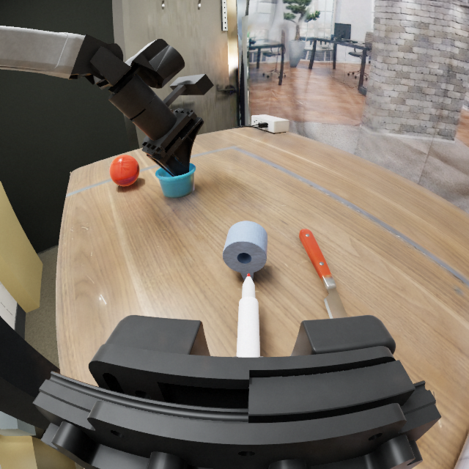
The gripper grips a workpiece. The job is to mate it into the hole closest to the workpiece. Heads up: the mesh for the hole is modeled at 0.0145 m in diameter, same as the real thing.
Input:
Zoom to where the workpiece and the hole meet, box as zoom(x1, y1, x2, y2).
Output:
zoom(190, 240, 290, 340)
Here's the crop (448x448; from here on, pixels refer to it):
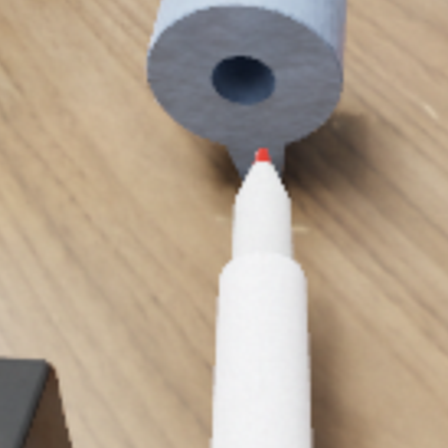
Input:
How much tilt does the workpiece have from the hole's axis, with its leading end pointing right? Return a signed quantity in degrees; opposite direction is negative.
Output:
-5
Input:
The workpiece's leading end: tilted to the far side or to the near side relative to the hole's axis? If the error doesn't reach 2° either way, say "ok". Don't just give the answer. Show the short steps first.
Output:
If it were straight, the workpiece would be seen about 47° from end-on
It's seen about 39° from end-on
Its rear end leans 47 - 39 = 8° to the near side, so its leading end points to the far side
=> far side
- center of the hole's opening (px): (243, 80)
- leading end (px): (262, 149)
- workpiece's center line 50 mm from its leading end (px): (262, 328)
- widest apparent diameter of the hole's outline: 66 px
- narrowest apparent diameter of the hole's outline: 48 px
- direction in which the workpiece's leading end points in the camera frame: [0.05, -0.50, 0.87]
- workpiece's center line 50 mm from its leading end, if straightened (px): (234, 350)
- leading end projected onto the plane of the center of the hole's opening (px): (270, 92)
